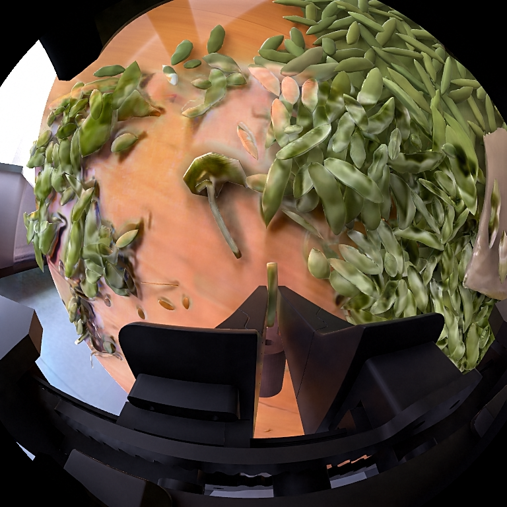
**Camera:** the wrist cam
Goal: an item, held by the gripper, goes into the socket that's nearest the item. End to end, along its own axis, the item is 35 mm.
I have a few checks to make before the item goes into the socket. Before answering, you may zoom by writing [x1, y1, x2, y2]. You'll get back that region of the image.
[210, 270, 310, 370]
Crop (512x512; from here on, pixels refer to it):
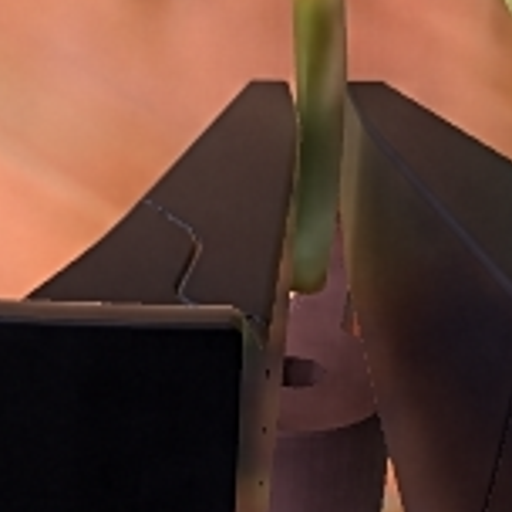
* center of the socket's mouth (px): [293, 372]
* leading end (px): [303, 284]
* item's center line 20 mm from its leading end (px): [312, 107]
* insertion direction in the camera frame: [-0.03, 0.99, 0.15]
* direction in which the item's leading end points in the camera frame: [-0.02, 0.99, 0.16]
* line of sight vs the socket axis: 57°
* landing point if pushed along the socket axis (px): [298, 350]
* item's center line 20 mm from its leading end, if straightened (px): [315, 107]
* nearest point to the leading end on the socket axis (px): [298, 304]
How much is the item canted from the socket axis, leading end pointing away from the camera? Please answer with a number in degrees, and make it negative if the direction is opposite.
1
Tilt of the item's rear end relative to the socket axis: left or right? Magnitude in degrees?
1° left
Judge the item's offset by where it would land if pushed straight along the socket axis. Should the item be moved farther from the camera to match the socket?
No
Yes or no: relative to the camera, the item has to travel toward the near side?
Yes
